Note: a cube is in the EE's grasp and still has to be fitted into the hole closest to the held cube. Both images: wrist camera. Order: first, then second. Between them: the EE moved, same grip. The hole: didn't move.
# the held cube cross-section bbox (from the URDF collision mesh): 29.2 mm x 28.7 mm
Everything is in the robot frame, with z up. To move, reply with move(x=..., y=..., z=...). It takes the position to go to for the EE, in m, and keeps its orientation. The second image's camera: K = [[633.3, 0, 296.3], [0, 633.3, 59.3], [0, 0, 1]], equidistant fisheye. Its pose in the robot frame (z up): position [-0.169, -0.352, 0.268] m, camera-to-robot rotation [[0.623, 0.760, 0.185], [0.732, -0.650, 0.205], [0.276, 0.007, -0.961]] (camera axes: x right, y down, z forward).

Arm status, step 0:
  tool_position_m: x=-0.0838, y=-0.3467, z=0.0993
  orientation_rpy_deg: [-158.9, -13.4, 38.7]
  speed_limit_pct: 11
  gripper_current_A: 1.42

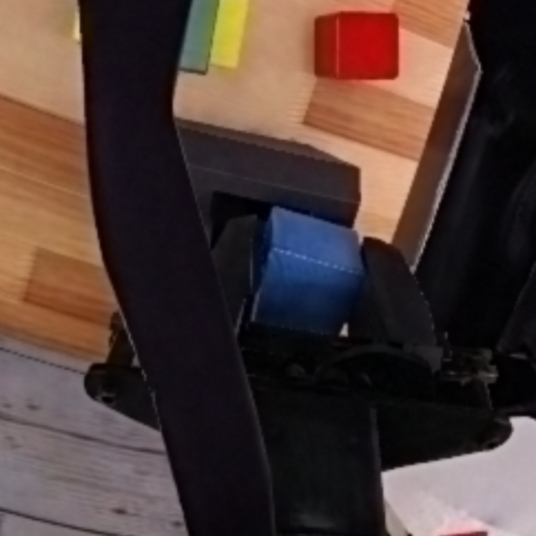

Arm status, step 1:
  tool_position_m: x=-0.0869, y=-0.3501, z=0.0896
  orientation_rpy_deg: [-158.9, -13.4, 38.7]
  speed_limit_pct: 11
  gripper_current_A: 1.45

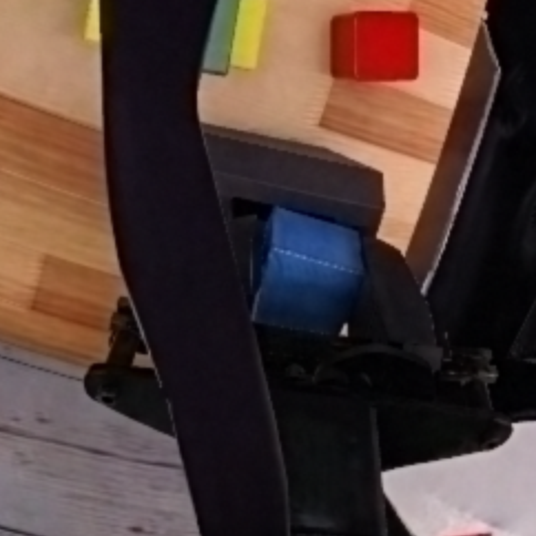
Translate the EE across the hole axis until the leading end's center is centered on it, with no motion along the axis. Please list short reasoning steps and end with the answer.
Now at x=-0.0869, y=-0.3501, z=0.0896
Move by x=-0.0053, y=-0.0069, z=-0.0035
x: -0.0869 - 0.0053 = -0.0922
y: -0.3501 - 0.0069 = -0.3570
z: 0.0896 - 0.0035 = 0.0861
Answer: move(x=-0.0922, y=-0.3570, z=0.0861)
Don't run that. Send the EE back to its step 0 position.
move(x=-0.0838, y=-0.3467, z=0.0993)
